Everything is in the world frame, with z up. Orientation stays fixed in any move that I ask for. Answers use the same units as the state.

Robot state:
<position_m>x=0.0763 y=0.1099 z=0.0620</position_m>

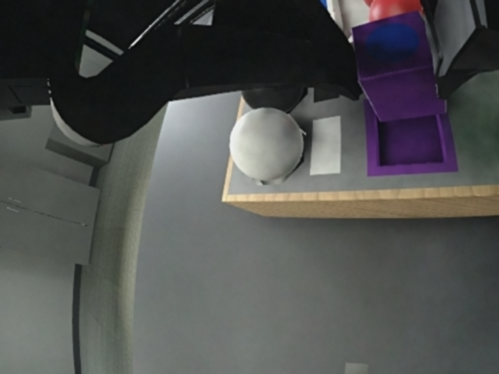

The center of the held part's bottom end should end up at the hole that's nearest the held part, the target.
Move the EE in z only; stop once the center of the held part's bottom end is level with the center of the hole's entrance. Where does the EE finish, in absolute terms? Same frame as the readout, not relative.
x=0.0763 y=0.1099 z=0.0503
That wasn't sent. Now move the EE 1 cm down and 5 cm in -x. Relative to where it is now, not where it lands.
x=-0.0500 y=0.0000 z=-0.0100
